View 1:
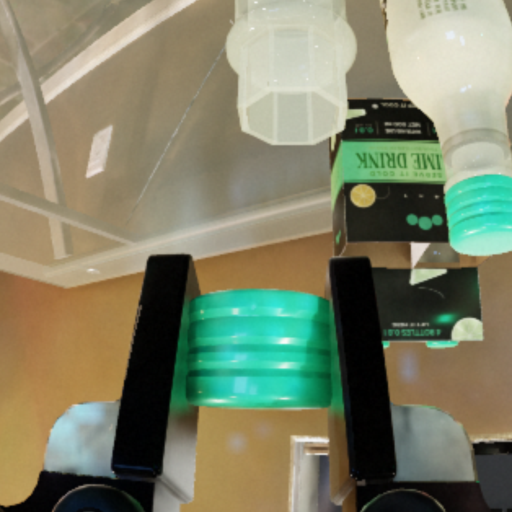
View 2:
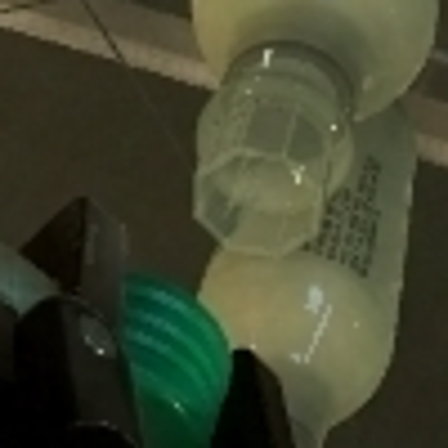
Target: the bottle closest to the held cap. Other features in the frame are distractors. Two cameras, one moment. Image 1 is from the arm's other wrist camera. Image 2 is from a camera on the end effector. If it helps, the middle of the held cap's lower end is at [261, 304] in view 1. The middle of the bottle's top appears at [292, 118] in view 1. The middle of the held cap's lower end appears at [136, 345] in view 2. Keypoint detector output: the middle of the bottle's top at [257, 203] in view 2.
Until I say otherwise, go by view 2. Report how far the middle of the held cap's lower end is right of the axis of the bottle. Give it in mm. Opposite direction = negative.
-9

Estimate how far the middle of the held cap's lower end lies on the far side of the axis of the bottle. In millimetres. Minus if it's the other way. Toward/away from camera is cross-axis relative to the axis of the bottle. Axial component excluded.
+5

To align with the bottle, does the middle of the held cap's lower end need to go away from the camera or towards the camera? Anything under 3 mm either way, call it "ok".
towards
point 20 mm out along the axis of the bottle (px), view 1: [293, 221]
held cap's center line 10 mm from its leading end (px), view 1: [260, 362]
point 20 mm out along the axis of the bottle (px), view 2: [232, 286]
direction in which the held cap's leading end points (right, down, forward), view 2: [0.26, -0.62, 0.74]
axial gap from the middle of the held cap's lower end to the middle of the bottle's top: 32 mm
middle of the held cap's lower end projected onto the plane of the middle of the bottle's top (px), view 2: [188, 208]
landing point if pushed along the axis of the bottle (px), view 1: [264, 144]
